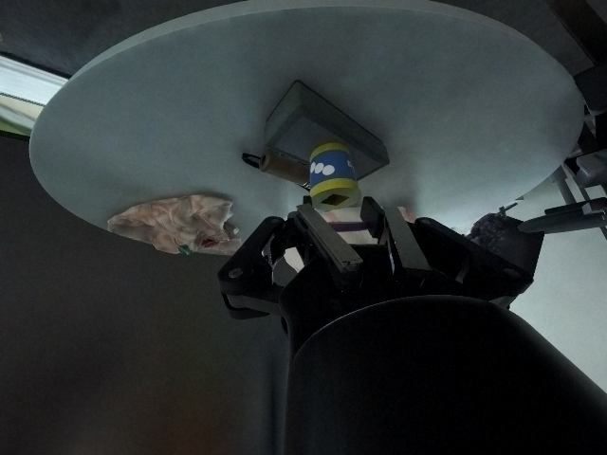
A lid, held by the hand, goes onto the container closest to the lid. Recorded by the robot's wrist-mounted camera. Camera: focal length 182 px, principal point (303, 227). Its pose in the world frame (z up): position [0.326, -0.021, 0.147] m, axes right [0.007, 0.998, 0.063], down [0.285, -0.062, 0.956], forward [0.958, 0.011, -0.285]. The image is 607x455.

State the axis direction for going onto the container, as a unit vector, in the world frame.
[0.00, 0.00, -1.00]

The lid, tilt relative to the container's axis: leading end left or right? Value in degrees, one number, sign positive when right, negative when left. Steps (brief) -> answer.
Leading end at (337, 222)
10 mm back along its center line: (338, 234)
If it were straight, that would be at (339, 233)
The difference has a component of 1.1 px left
At about 1.17 px/mm, that's 1.1 / 1.17 = 0.9 mm
Its tail end leans asin(0.9 / 10) = 5° that way, so its leading end points right
Answer: +5

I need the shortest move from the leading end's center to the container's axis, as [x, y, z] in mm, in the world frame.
[1.6, 0.0, 0.0]

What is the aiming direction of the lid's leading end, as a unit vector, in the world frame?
[-0.33, 0.03, -0.94]

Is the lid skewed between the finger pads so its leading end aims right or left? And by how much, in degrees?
Can't tell exactly from this view: somewhere between 14° left and 20° right. A closer look or another angle would help.

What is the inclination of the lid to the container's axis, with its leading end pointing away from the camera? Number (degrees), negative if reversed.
-19

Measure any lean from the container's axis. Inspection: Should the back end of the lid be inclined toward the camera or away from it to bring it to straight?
The back end should be inclined 19° toward the camera.
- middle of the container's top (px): (334, 200)
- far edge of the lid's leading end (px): (338, 221)
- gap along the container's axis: 22.0 mm
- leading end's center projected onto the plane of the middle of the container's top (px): (335, 199)
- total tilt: 20°
